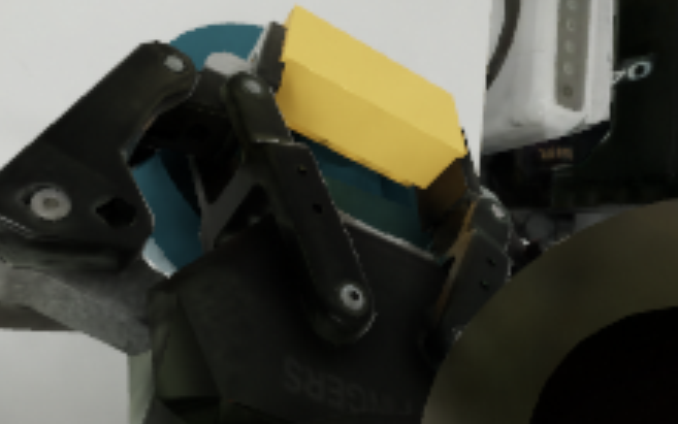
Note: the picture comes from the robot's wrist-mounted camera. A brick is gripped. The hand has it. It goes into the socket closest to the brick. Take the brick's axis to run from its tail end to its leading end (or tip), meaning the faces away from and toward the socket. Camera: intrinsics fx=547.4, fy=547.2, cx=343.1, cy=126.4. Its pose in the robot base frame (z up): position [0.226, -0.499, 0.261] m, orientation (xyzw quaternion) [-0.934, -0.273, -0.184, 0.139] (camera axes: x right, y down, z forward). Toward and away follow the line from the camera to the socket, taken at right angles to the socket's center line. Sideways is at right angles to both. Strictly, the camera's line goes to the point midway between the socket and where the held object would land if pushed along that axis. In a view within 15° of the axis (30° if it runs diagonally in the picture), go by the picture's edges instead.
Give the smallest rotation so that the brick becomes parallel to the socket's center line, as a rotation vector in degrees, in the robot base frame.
[-1, 0, 0]
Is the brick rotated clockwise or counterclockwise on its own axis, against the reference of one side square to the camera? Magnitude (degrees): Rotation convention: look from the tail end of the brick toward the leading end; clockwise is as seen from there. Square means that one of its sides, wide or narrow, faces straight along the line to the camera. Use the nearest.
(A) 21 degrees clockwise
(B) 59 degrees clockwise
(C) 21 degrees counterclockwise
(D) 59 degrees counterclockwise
C
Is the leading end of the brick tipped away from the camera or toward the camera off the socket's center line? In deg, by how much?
0 degrees
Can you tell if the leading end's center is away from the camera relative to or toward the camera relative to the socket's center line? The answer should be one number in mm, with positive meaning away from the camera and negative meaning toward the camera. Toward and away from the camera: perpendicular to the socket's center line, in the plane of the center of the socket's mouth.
1.6
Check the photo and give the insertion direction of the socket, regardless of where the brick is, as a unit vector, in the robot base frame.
[0.10, -0.59, -0.80]
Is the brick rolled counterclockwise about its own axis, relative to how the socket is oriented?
no
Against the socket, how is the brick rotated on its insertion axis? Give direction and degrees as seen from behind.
Clockwise 6°
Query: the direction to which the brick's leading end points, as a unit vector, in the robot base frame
[0.09, -0.58, -0.81]
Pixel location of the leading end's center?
(339, 127)
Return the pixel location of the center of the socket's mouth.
(328, 142)
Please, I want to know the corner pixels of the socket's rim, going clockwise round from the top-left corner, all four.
(243, 76), (398, 143), (412, 208), (235, 141)
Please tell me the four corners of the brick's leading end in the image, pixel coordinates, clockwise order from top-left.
(267, 65), (407, 139), (412, 190), (255, 112)
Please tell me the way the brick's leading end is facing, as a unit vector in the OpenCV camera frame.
[-0.53, 0.65, 0.54]
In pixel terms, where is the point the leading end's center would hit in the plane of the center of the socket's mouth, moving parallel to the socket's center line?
(329, 140)
